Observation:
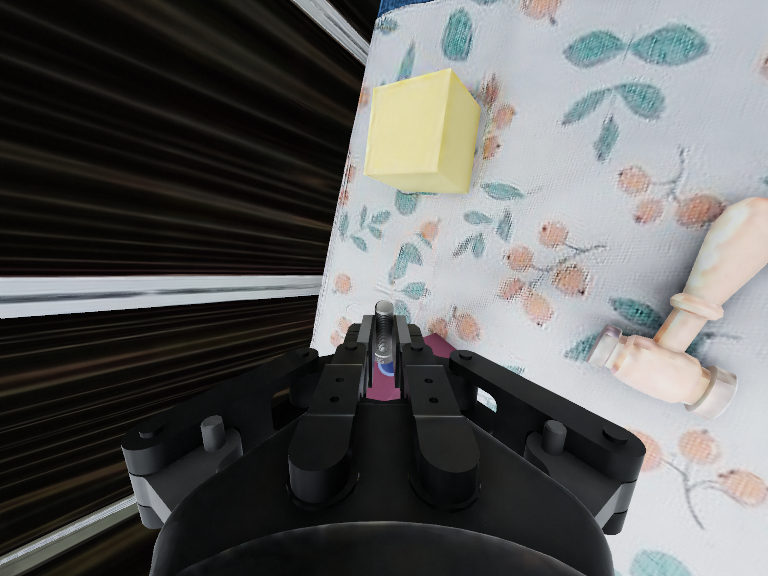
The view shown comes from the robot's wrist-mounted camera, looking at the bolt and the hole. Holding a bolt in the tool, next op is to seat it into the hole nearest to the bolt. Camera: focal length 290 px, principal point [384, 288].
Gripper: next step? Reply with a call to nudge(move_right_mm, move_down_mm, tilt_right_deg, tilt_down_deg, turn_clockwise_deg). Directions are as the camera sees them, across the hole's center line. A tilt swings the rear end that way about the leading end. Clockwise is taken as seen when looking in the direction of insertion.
nudge(-0.6, 0.0, -23, 10, 0)

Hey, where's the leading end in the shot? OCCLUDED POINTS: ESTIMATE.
[383, 353]

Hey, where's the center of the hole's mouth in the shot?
[392, 360]

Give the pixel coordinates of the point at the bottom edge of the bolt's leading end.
[383, 364]

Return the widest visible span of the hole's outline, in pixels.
26 px

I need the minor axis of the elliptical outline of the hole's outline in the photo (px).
23 px

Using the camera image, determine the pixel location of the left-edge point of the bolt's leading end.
[371, 352]

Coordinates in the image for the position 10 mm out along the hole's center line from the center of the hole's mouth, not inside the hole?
[386, 355]

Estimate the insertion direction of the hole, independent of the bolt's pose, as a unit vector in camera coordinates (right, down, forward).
[0.39, 0.47, 0.79]

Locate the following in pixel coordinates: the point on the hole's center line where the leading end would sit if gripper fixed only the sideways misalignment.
[383, 353]

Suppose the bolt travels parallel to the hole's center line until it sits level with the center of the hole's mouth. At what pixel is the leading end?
[393, 359]
